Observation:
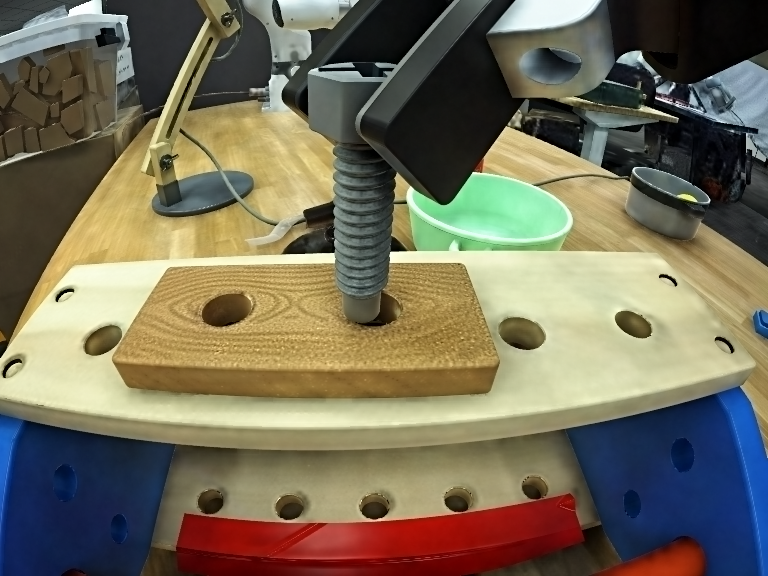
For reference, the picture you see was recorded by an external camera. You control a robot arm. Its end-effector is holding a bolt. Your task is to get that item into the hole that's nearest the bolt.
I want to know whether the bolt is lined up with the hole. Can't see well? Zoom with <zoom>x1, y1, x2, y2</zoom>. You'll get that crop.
<zoom>240, 90, 510, 360</zoom>
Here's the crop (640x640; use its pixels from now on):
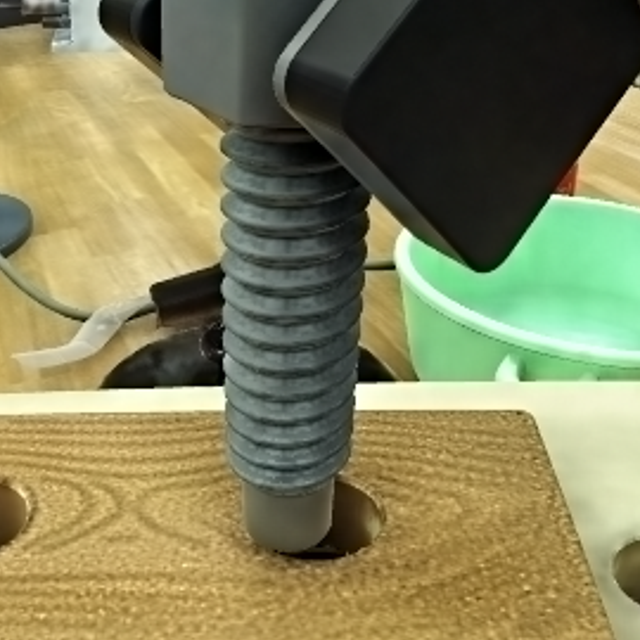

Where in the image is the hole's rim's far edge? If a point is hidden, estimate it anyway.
(315, 474)

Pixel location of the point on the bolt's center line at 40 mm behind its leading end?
(298, 117)

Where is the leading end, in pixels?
(287, 523)

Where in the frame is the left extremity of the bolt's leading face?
(243, 522)

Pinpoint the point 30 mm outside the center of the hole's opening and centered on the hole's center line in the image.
(318, 232)

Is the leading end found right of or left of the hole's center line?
Left

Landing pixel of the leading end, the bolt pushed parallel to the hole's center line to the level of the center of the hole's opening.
(287, 539)

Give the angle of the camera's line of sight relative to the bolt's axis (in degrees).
46°

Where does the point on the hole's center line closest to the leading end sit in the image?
(316, 497)

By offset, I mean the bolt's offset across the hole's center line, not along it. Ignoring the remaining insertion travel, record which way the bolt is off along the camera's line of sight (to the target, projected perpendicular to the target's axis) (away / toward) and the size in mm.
Toward, 4.0 mm

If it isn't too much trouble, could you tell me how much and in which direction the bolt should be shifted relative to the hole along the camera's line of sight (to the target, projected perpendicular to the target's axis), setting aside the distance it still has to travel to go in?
4.0 mm away from the camera

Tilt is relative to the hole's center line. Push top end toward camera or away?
away

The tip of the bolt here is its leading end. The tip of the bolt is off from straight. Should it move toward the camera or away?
toward

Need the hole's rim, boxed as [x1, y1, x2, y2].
[251, 475, 381, 557]
